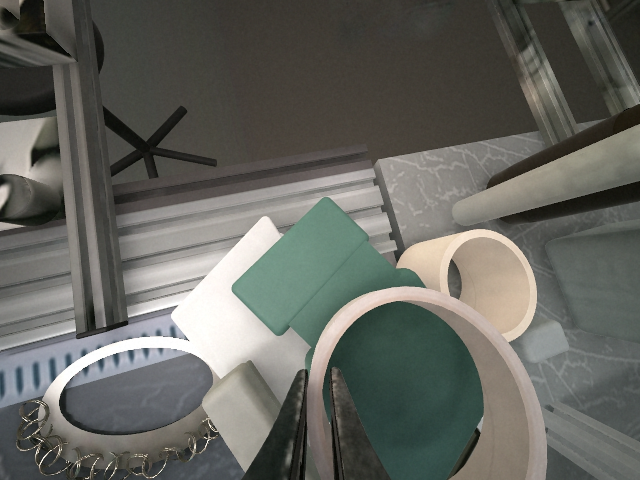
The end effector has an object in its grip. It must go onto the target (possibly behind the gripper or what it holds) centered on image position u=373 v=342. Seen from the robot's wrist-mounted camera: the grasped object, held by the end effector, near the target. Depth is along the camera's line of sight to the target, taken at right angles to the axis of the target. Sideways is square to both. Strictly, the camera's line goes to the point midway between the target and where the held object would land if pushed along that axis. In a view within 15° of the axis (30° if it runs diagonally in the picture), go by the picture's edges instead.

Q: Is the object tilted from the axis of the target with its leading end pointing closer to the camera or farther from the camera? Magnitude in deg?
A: 11.3° farther

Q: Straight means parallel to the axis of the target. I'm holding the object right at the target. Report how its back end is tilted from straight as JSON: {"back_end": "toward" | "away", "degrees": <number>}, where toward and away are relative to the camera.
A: {"back_end": "toward", "degrees": 11.3}

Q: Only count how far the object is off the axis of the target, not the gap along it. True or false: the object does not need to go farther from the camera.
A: True

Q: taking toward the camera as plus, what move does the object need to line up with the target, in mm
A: +16.3 mm
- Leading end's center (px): (401, 383)
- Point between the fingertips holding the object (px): (319, 378)
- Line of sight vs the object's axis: 25.4°
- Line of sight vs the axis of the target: 27.4°
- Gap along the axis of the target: 12.8 mm
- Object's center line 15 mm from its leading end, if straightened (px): (419, 404)
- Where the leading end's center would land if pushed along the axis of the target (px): (389, 370)
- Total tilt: 11.4°
